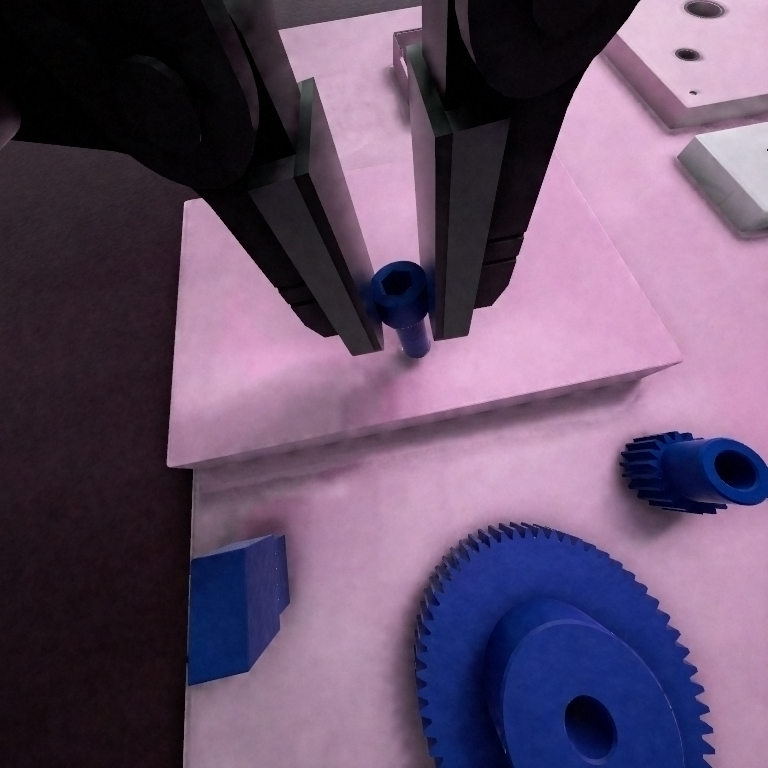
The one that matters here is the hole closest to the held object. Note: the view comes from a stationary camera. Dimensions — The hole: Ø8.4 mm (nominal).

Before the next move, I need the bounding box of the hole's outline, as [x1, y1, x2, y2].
[402, 333, 429, 358]
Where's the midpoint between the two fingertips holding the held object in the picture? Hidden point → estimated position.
(399, 291)
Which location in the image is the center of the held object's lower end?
(416, 347)
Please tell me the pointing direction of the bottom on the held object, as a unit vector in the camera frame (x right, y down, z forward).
[0.26, 0.37, 0.89]
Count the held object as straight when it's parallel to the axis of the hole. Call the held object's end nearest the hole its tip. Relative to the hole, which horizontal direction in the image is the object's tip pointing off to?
Right
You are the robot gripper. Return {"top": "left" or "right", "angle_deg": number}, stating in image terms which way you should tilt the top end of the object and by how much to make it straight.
{"top": "right", "angle_deg": 13}
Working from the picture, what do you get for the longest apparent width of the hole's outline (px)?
28
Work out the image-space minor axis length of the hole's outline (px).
25
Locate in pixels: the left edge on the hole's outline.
(402, 343)
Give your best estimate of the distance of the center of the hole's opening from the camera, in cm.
8.3 cm
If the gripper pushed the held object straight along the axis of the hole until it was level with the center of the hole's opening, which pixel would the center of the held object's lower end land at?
(415, 350)
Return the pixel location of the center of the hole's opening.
(416, 345)
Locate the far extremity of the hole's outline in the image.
(418, 333)
